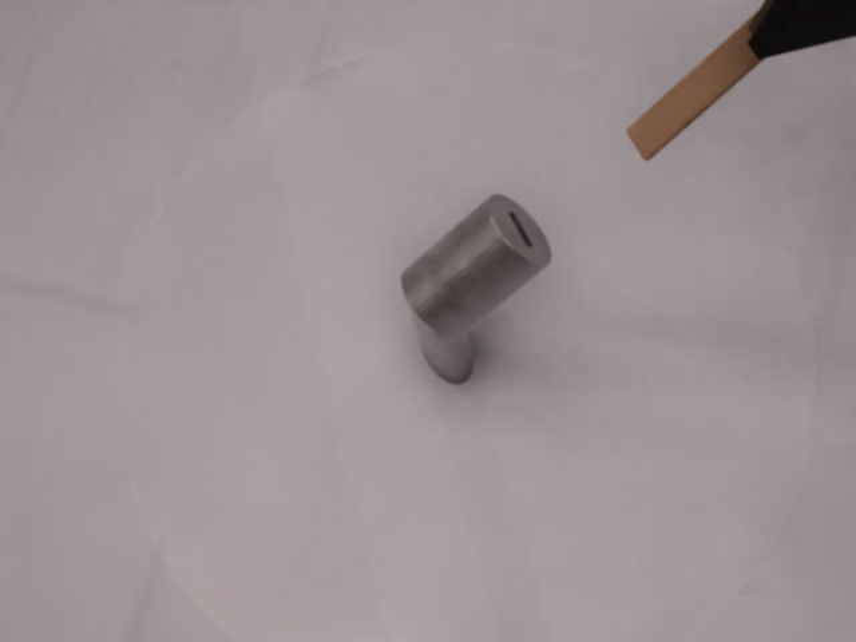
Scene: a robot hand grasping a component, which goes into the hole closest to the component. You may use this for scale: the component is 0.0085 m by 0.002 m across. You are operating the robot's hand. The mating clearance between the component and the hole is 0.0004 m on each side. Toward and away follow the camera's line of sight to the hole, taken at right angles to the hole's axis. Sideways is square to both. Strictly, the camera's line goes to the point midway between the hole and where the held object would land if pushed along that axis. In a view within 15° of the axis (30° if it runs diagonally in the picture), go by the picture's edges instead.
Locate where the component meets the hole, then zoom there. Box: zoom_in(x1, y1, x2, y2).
zoom_in(460, 50, 770, 360)
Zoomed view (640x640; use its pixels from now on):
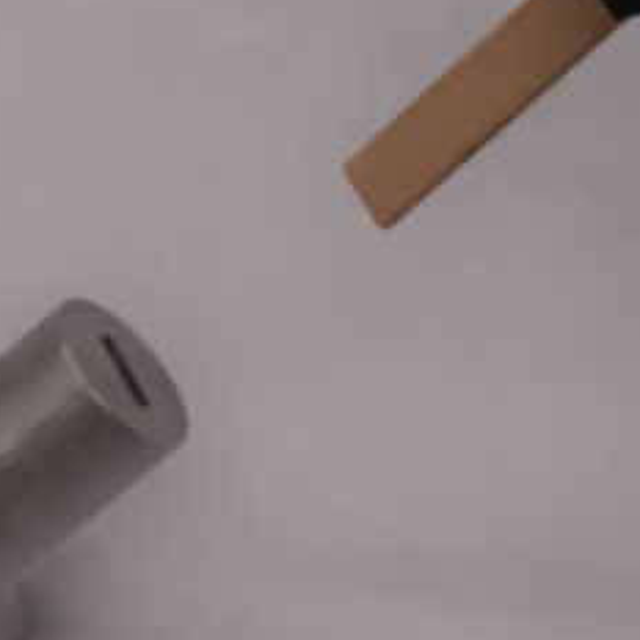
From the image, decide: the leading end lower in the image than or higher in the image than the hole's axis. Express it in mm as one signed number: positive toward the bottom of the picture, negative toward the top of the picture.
+2
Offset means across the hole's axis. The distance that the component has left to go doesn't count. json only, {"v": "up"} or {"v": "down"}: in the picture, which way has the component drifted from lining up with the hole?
{"v": "down"}
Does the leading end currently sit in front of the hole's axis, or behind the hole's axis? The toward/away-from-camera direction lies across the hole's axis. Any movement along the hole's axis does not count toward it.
behind
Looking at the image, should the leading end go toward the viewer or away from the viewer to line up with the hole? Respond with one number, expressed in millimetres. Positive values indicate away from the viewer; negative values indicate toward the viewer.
-4
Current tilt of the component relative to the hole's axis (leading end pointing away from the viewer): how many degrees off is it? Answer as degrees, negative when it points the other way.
+3
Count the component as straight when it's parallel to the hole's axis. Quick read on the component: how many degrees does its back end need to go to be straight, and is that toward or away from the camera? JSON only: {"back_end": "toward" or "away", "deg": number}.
{"back_end": "away", "deg": 3}
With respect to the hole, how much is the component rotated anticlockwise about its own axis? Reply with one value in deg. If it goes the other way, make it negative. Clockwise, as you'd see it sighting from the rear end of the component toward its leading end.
+2
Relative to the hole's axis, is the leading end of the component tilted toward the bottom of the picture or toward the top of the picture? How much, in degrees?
down, 2 degrees
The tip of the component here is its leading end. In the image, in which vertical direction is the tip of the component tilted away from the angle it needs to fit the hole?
Down
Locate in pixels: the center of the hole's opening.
(124, 371)
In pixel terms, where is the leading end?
(362, 200)
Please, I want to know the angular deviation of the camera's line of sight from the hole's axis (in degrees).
68 degrees
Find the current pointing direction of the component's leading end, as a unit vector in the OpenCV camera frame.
[-0.65, 0.58, 0.48]
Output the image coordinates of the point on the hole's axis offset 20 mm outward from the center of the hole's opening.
(267, 251)
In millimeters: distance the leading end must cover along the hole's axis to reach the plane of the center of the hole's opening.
30 mm
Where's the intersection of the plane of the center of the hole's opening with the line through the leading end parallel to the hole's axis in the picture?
(150, 377)
